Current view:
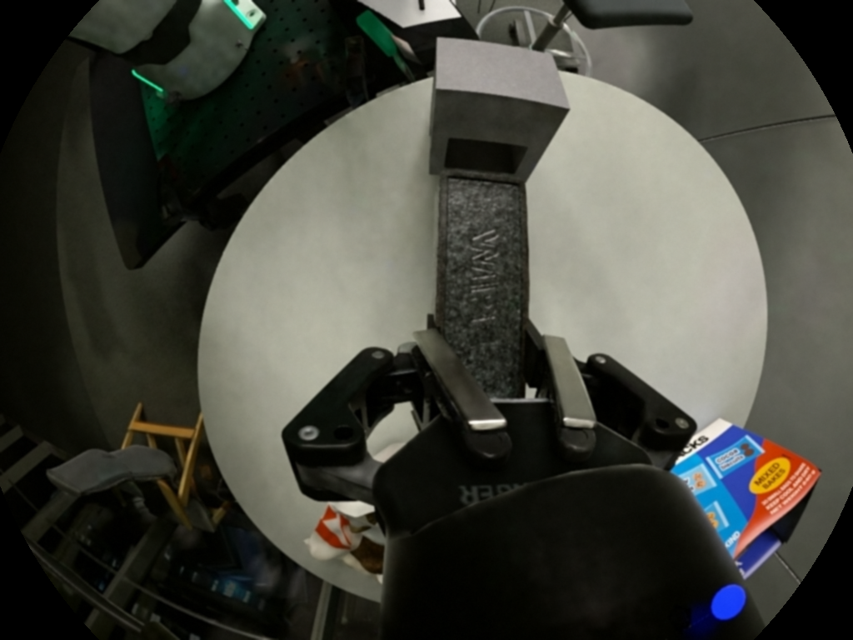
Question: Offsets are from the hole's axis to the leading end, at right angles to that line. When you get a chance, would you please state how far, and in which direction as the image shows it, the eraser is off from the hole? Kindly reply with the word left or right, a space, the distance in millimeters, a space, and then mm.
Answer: left 4.9 mm
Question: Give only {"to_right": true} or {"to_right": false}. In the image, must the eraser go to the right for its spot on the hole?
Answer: {"to_right": true}
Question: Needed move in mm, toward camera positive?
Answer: -8.5 mm
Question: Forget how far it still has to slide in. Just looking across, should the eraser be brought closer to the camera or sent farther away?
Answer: farther away
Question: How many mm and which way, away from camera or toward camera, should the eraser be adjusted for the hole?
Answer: 8.5 mm away from the camera.
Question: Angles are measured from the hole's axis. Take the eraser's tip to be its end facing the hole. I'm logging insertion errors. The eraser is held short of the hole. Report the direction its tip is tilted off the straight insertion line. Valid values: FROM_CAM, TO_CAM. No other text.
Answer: TO_CAM
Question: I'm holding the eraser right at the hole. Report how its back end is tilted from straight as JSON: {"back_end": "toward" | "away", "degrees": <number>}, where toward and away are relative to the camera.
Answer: {"back_end": "away", "degrees": 5.2}
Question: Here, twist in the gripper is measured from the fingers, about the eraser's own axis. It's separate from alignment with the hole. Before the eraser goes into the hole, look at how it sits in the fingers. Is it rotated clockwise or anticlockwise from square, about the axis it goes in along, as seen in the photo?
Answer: It's rotated clockwise from square.
